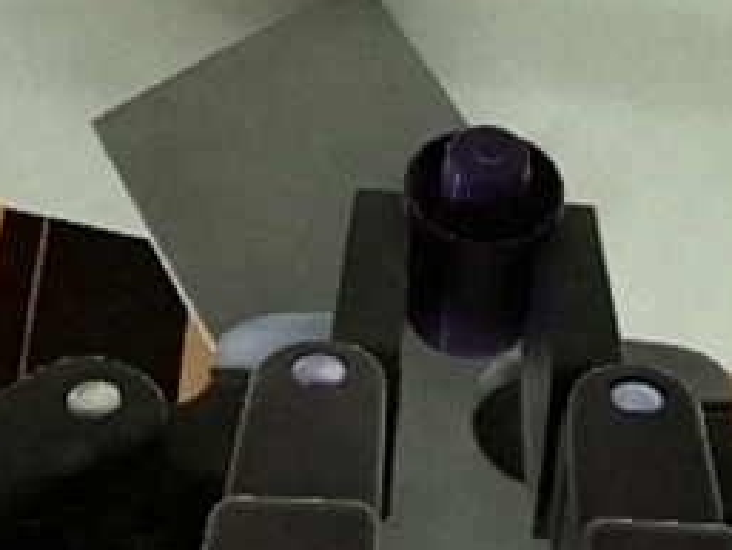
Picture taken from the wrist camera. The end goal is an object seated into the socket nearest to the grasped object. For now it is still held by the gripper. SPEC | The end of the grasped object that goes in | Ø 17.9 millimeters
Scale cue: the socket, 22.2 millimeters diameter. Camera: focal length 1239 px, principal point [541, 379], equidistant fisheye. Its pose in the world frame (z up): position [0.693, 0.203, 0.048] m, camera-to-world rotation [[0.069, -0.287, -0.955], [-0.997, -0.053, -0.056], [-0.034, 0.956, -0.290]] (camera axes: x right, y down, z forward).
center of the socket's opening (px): [543, 414]
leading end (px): [468, 308]
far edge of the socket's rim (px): [557, 346]
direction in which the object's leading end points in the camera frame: [-0.13, 0.55, 0.83]
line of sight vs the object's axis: 37°
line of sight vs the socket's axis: 16°
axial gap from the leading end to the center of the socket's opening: 31.1 mm
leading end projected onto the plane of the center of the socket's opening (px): [461, 378]
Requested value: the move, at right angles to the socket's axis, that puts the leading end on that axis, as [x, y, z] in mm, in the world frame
[-0.2, -12.7, 4.9]
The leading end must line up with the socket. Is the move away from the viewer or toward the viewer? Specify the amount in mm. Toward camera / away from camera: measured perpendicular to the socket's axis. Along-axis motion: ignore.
2.9 mm toward
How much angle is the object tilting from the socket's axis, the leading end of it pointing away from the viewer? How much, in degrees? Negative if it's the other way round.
-17
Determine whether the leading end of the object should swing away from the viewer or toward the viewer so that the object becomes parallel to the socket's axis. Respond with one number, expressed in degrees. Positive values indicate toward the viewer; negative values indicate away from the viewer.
-17
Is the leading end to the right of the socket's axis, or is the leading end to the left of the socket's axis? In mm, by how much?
13.3 mm left
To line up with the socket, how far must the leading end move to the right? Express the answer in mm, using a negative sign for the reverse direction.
13.3
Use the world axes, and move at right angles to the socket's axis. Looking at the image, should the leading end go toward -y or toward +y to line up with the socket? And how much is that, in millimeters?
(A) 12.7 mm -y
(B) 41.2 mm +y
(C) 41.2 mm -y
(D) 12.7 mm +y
A
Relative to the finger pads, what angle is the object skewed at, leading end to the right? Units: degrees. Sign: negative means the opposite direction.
-1
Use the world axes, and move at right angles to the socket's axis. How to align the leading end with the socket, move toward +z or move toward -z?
+z
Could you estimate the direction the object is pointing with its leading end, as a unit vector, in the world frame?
[-0.96, 0.05, 0.29]
